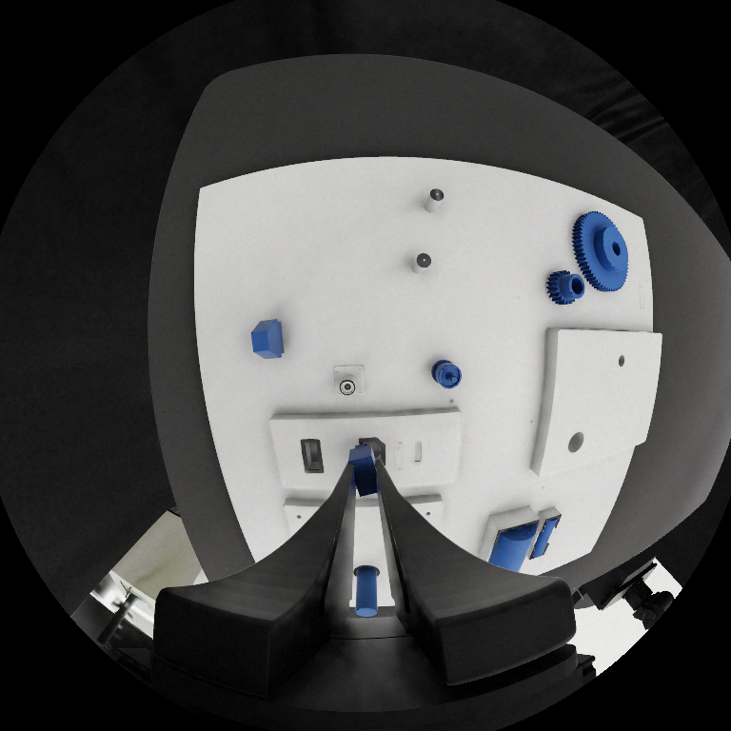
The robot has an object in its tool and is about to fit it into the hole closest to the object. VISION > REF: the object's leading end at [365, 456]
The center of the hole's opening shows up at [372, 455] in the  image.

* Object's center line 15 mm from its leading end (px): [365, 467]
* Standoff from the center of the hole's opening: 2 mm
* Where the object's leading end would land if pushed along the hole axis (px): [365, 455]

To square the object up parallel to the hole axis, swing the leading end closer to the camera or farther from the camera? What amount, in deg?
7 deg closer

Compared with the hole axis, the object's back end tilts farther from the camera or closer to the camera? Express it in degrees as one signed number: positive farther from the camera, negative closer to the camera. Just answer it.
-7

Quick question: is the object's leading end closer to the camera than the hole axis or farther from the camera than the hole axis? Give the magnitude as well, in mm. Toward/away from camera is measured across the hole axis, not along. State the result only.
0 mm

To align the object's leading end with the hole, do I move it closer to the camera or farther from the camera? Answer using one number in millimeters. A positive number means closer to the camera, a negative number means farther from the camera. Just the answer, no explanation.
0
